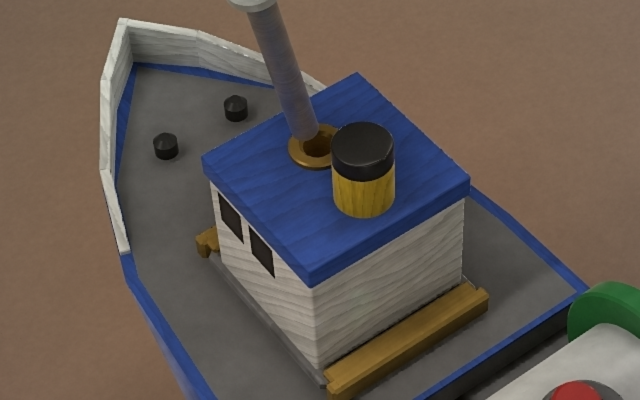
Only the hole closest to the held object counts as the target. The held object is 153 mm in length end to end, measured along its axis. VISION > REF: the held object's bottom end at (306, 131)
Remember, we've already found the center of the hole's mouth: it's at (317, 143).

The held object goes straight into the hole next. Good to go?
No. Swing the held object's back end 8° right and 14° to the far side, pivoting on its bottom. Move the held object 3.0 mm right and 1.8 mm to the near side. Then guide it straight in.
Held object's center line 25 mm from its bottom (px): (289, 86)
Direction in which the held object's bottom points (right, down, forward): [0.16, 0.44, 0.88]
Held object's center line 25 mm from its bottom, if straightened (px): (301, 68)
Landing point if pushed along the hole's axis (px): (306, 140)
